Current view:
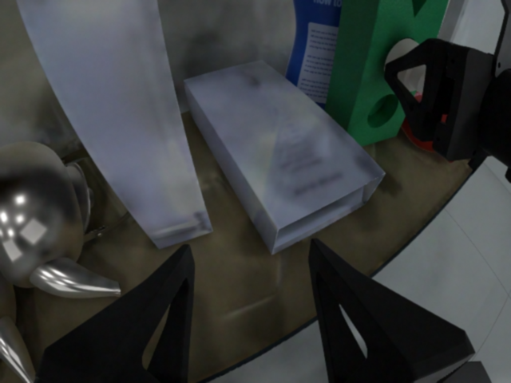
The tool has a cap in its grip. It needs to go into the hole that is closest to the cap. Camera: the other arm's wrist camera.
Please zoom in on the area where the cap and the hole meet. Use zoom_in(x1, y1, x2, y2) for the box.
zoom_in(340, 10, 440, 110)
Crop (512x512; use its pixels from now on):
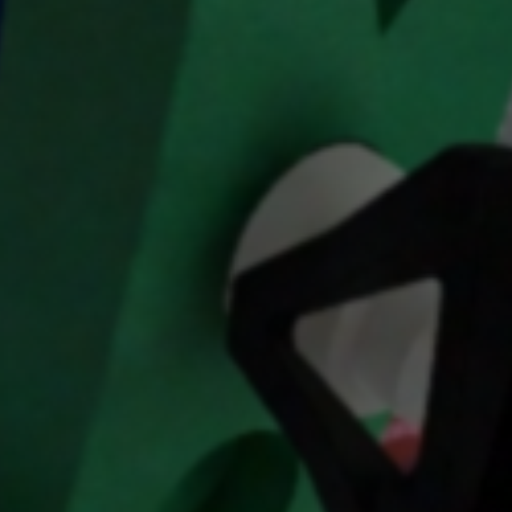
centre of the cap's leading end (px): [315, 258]
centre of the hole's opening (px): [317, 250]
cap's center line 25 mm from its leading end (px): [413, 333]
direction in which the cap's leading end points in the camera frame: [-0.34, -0.77, 0.53]
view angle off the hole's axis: 56°
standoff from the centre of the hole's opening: 6.7 mm
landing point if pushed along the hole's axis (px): [290, 240]

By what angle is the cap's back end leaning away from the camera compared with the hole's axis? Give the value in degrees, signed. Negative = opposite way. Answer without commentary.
-1

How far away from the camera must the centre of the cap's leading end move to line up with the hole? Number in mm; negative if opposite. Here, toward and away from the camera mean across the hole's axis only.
9.0

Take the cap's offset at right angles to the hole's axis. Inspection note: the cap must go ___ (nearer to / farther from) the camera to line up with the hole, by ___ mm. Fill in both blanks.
Farther from, 9.0 mm
